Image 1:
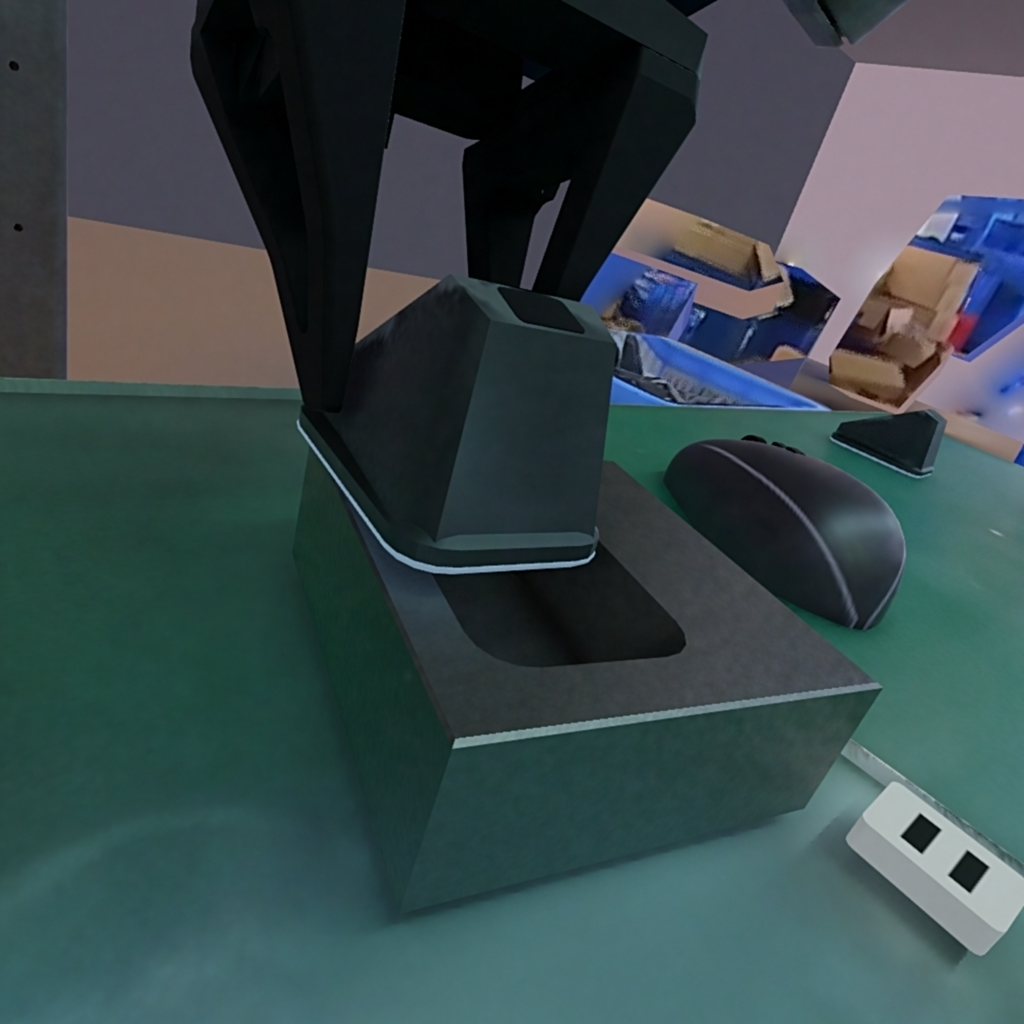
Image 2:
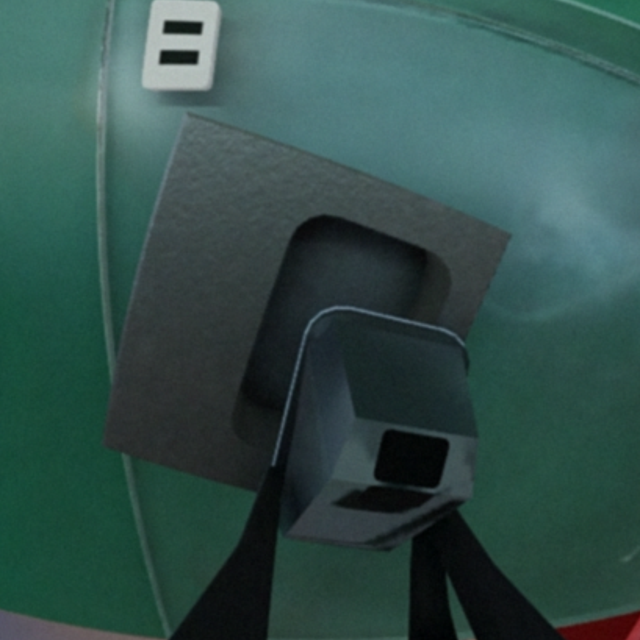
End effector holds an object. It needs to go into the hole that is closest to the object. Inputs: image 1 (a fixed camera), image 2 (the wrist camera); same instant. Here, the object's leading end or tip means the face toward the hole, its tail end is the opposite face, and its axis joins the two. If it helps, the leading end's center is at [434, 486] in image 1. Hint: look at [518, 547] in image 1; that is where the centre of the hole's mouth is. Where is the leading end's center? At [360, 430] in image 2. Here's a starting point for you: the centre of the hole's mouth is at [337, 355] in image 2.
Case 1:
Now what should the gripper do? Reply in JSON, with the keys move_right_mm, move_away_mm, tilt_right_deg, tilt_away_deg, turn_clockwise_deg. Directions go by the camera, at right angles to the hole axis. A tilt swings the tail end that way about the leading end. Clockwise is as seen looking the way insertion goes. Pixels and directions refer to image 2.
{"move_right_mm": -1.8, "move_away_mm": -22.4, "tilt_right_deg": 1, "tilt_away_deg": -1, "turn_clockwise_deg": 6}
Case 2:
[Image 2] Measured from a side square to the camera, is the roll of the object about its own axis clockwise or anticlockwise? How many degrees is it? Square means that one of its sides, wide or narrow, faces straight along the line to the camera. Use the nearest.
25 degrees clockwise
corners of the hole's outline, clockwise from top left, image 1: [369, 463], [537, 476], [707, 653], [486, 672]
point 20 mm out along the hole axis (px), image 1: [547, 459]
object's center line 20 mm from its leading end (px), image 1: [455, 397]
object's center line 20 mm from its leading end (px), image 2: [369, 472]
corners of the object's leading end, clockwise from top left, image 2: [313, 297], [474, 335], [397, 529], [262, 509]
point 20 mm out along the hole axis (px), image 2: [344, 388]
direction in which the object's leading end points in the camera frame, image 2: [-0.12, -0.37, 0.92]
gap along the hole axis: 3.8 mm
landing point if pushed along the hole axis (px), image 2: [359, 423]
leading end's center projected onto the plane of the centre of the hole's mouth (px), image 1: [430, 501]
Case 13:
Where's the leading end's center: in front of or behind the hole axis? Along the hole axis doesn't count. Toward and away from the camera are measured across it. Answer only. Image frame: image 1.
behind
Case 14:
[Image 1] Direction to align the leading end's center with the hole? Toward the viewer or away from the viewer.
toward
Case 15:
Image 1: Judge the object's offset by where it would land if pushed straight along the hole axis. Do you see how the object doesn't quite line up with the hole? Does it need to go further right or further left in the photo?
It needs to go further right.
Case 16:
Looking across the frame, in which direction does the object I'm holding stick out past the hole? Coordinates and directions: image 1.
To the left.
